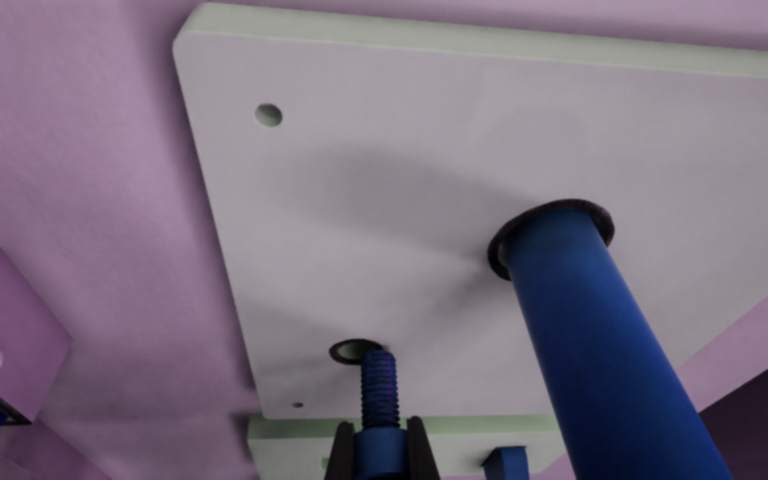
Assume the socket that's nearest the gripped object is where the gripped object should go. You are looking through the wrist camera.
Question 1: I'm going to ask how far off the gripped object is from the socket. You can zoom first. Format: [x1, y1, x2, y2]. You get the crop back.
[270, 300, 450, 480]
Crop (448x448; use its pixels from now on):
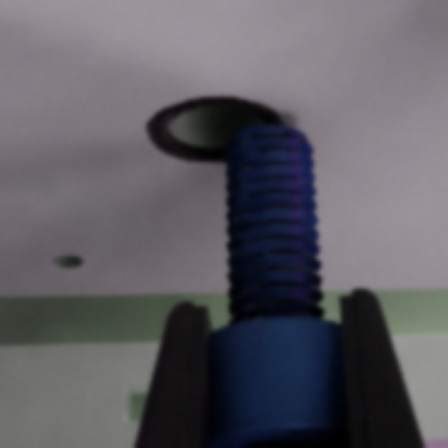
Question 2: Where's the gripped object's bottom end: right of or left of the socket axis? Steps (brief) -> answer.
Leading end at [269, 143], socket at [216, 131]
Gap along the axis ≈ 1.8 mm
Pushed straight in, it lands at [268, 126]
Its miss has a component of 51.8 px right
Scale that way ≈ 10.78 px/mm
Offset = 51.8 / 10.78 = 4.8 mm
Answer: right
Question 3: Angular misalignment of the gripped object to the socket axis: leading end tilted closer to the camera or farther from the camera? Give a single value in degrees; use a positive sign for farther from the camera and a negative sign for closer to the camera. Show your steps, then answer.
If it were straight, the gripped object would be seen about 62° from end-on
It's seen about 65° from end-on
Its back end leans 65 - 62 = 3° farther from the camera, so its leading end points closer to the camera
Answer: -3
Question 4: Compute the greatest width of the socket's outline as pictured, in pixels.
98 px
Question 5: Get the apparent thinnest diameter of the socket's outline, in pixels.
48 px
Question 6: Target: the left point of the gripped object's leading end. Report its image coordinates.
[224, 145]
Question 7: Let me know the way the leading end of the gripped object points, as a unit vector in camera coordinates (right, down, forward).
[-0.05, -0.77, 0.64]
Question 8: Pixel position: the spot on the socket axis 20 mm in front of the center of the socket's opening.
[220, 356]
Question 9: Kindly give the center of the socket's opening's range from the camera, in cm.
10.4 cm
